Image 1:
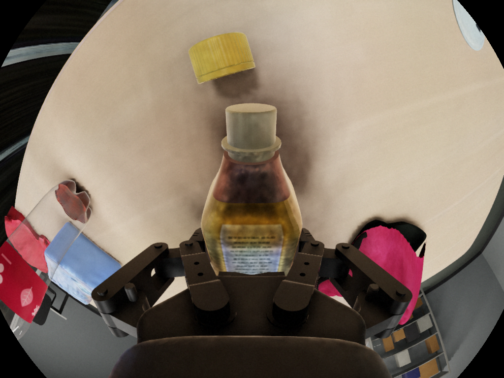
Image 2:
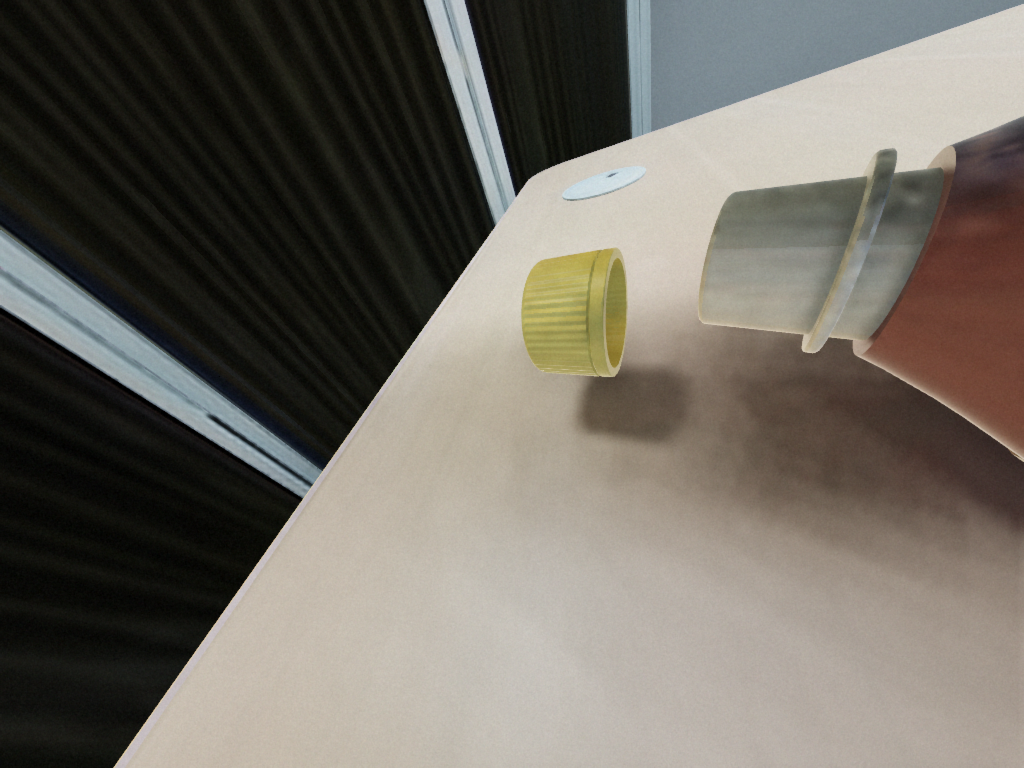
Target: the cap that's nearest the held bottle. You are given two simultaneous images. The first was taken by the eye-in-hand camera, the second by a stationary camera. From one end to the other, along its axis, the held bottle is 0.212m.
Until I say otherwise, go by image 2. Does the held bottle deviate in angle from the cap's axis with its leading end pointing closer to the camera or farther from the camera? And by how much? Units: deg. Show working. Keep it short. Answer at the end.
If it were straight, the held bottle would be seen about 93° from end-on
It's seen about 81° from end-on
Its rear end leans 93 - 81 = 12° closer to the camera, so its leading end points farther from the camera
=> Farther, 12 degrees

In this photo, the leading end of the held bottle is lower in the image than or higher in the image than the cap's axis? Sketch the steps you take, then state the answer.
Leading end at (715, 262), cap at (617, 314)
Gap along the axis ≈ 19.4 mm
Pushed straight in, it lands at (620, 273)
Its miss has a component of 41.6 px up in the image
Scale that way ≈ 4.25 px/mm
Offset = 41.6 / 4.25 = 9.8 mm
=> Higher

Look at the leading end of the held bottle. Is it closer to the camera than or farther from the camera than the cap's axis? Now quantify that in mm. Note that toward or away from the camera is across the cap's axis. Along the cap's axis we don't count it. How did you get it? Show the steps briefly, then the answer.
Image 2: leading end at (715, 262), cap at (617, 314)
Image 1: leading end at (251, 107), cap at (226, 74)
Let g be the gap along the axis, d the offset away from image 2's camera, and s the offset downward in image 2
s ≈ -9.8 mm
In image 2 it looks 19.6 mm out along the axis: 0.98 g + 0.18 d + 0.01 s = 19.6
In image 1 it looks 7.0 mm across the axis (right is positive): 0.92 d - 0.38 s = 7.0
Solving: g = 19.4 mm, d = 3.6 mm
=> Farther, 3.6 mm

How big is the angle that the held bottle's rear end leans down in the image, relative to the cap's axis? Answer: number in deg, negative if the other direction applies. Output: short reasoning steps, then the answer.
Leading end at (715, 262)
30 mm back along its center line: (944, 262)
If it were straight, that would be at (934, 238)
The difference has a component of 28.2 px down in the image
At about 7.03 px/mm, that's 28.2 / 7.03 = 4.0 mm
Its rear end leans asin(4.0 / 30) = 8° that way, so its leading end points up in the image
=> 8
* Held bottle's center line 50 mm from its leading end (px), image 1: (251, 189)
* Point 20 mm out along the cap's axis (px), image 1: (237, 109)
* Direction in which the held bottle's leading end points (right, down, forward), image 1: [0.00, -0.81, -0.58]
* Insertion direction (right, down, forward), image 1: [-0.25, -0.80, -0.55]
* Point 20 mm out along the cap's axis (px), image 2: (715, 310)
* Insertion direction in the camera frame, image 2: [-0.87, -0.06, 0.49]
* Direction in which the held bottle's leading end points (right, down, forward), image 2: [-0.75, -0.25, 0.61]
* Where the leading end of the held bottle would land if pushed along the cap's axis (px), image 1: (240, 70)

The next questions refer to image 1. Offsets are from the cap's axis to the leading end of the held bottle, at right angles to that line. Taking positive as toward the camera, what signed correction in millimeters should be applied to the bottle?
-7.5 mm

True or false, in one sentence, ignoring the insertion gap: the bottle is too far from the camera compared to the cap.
False, it is not too far from the camera.
